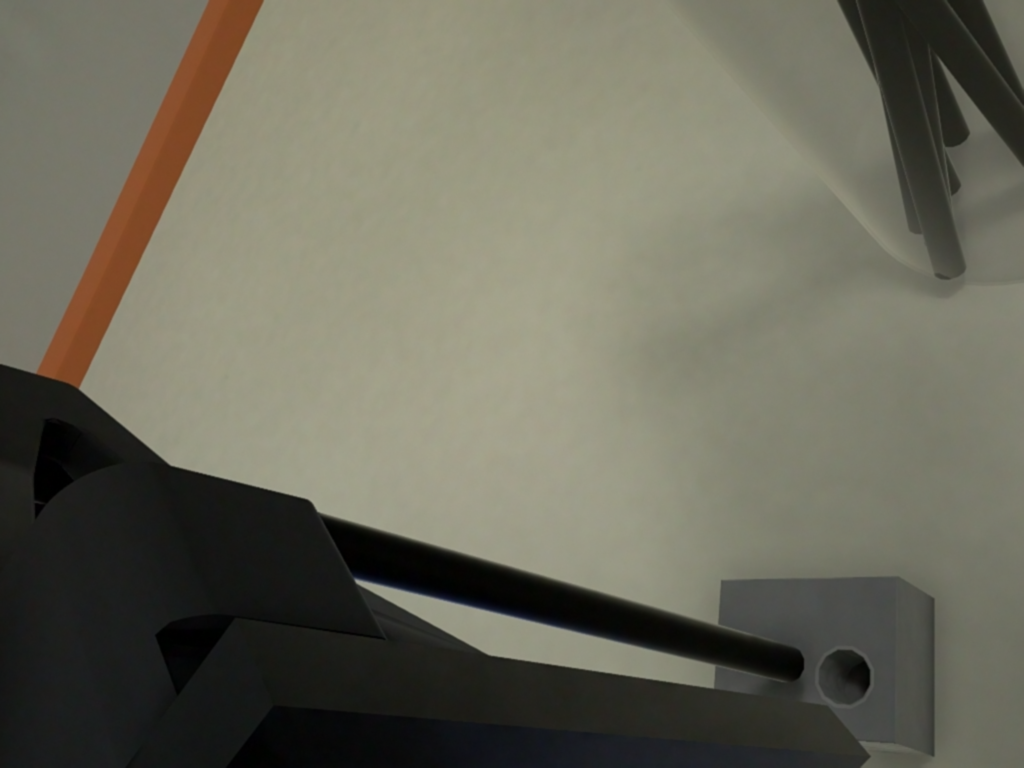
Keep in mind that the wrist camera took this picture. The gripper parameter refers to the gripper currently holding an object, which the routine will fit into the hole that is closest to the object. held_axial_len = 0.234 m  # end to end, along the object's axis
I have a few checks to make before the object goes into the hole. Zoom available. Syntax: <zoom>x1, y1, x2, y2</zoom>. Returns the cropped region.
<zoom>730, 580, 910, 760</zoom>
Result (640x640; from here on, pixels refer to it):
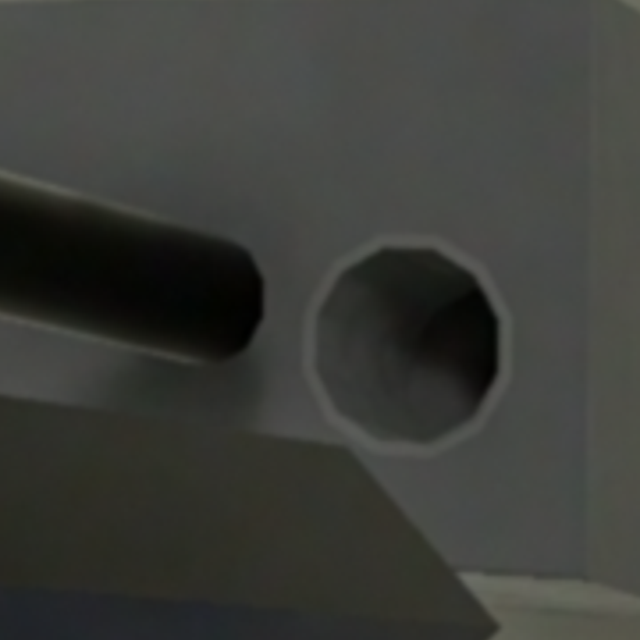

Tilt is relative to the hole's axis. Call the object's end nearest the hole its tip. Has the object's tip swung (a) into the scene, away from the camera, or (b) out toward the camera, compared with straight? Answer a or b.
b

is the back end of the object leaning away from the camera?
yes

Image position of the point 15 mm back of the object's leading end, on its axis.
(84, 266)

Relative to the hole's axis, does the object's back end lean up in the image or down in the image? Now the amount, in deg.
Down, 4 degrees

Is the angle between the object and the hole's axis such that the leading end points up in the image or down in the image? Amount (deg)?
Up, 4 degrees

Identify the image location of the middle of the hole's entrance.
(405, 344)

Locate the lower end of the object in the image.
(207, 298)

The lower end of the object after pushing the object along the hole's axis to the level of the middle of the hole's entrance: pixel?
(277, 326)

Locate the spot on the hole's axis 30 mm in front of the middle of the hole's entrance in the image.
(207, 261)

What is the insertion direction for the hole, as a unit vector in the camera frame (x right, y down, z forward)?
[0.61, 0.35, 0.71]

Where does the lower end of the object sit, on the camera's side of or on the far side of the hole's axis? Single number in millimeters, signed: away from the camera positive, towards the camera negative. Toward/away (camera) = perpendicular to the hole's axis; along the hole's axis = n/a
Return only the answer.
9.1

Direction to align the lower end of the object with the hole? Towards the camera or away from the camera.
Towards

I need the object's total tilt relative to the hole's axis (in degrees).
6 degrees
